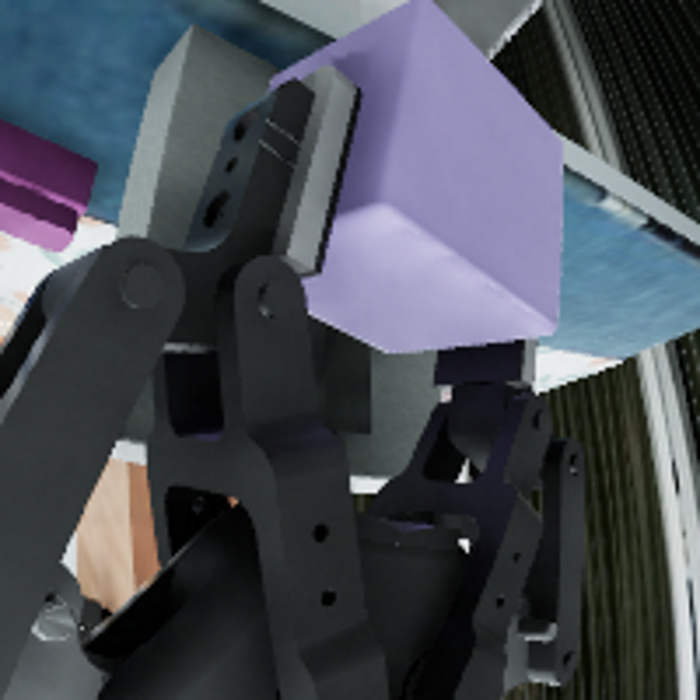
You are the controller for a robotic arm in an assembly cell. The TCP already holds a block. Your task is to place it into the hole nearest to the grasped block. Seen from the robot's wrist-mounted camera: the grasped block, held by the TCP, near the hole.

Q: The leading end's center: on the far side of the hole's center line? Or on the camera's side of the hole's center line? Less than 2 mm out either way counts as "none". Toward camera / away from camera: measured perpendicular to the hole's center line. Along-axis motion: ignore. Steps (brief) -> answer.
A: Leading end at (329, 222), hole at (292, 335)
Gap along the axis ≈ 37.6 mm
Pushed straight in, it lands at (244, 277)
Its miss has a component of 14.1 px towards the camera
Scale that way ≈ 2.85 px/mm
Offset = 14.1 / 2.85 = 4.9 mm
=> Camera's side

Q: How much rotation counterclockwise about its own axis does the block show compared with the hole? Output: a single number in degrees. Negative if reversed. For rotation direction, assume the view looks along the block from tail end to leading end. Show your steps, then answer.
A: Across its leading end, its midline runs from (307, 315) to (348, 141)
Matched to the hole, that would run from (316, 318) to (341, 136)
So it's rolled about 6° clockwise
=> -6
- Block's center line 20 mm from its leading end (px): (395, 202)
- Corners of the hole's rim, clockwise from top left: (210, 225), (368, 283), (372, 436), (192, 402)
